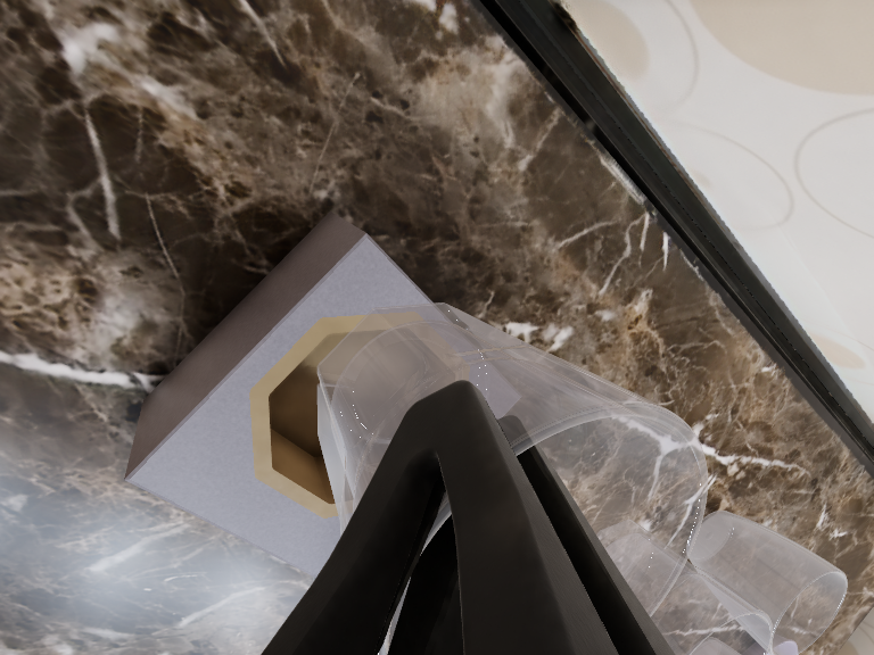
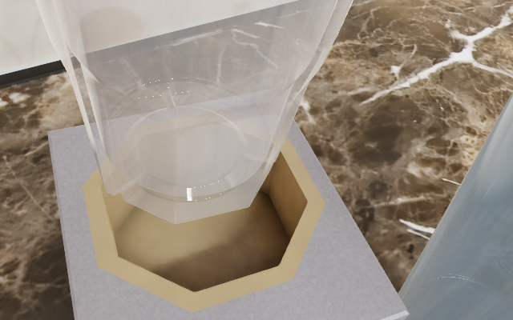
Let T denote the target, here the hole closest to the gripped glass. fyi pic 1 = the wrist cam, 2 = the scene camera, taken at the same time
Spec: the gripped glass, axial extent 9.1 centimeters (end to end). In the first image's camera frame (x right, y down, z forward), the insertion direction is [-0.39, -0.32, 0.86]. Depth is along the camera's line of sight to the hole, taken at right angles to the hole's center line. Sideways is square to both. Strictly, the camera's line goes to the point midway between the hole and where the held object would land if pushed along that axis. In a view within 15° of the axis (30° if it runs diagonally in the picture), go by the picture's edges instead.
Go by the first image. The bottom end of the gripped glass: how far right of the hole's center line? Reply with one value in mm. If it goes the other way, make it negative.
+17.0

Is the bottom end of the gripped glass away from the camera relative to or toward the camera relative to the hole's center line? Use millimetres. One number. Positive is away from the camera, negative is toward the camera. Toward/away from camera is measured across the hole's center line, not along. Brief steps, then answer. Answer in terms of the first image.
The first image: leading end at [403, 386], hole at [368, 418]
The second image: leading end at [186, 149], hole at [205, 194]
Let g be the gap along the axis, d the offset away from the first image's camera, and s the offset to the right in the first image
s ≈ 17.0 mm
In the first image it looks -3.4 mm out along the axis: 0.54 g + 0.84 d - 0.07 s = -3.4
In the second image it looks -7.1 mm across the axis (right is positive): 1.0 d - 0.07 s = -7.1
Solving: g = 5.1 mm, d = -5.9 mm
Final answer: -5.9

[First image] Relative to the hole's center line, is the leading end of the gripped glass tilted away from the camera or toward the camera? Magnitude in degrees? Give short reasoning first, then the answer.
If it were straight, the gripped glass would be seen about 32° from end-on
It's seen about 36° from end-on
Its tail end leans 36 - 32 = 4° away from the camera, so its leading end points toward the camera
Final answer: Toward, 4°

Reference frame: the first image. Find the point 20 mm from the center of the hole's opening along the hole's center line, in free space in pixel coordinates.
[384, 447]

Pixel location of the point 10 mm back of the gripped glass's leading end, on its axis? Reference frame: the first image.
[414, 399]

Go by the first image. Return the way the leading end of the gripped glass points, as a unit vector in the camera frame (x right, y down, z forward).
[-0.42, -0.36, 0.83]

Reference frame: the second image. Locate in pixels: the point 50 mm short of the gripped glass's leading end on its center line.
[193, 34]

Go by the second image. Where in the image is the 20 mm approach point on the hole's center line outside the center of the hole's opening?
[206, 158]

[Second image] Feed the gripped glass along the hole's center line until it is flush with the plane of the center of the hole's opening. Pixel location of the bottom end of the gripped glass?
[187, 158]

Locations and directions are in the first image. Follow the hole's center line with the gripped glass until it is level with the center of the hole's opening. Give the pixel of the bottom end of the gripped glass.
[399, 380]
